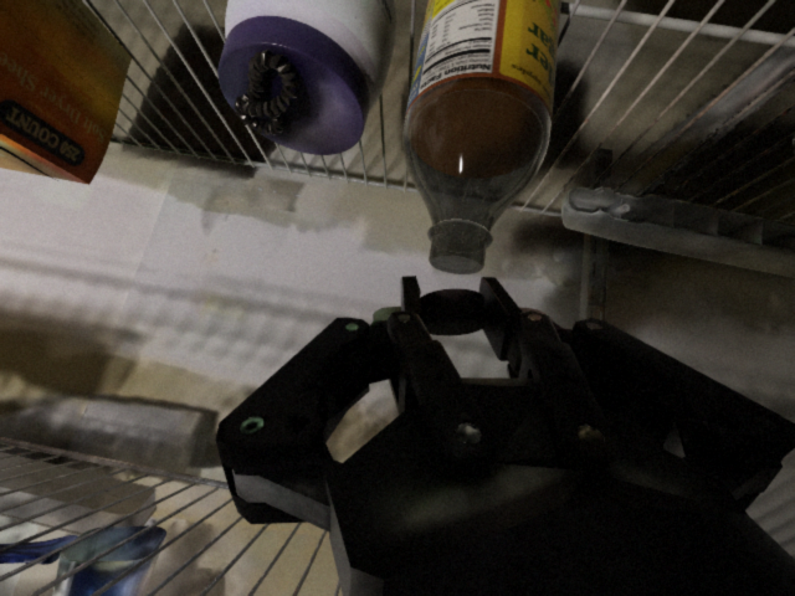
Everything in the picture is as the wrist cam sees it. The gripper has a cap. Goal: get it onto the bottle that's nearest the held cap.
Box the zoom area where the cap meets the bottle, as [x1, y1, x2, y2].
[400, 220, 530, 350]
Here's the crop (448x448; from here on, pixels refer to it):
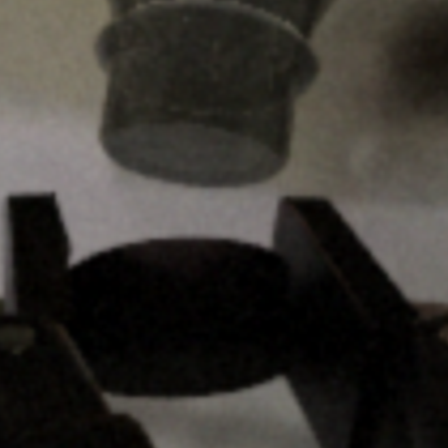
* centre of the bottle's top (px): [189, 158]
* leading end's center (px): [173, 279]
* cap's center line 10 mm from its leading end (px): [178, 351]
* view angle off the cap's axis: 70 degrees
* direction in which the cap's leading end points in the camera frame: [-0.01, -0.93, 0.36]
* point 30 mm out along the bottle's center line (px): [154, 383]
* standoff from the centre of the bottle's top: 14.4 mm
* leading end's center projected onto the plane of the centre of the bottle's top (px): [189, 177]
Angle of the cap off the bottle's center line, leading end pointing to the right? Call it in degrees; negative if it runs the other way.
-12
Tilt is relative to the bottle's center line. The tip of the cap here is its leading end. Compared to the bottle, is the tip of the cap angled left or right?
Left.
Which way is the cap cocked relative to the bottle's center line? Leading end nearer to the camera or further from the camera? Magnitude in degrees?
6 degrees further
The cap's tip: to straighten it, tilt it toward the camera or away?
Toward, by 6°.
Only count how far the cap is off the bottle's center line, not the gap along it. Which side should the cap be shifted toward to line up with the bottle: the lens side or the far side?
the lens side
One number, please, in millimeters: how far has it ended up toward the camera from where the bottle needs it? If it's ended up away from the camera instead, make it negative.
-7.4 mm
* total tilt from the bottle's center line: 13 degrees
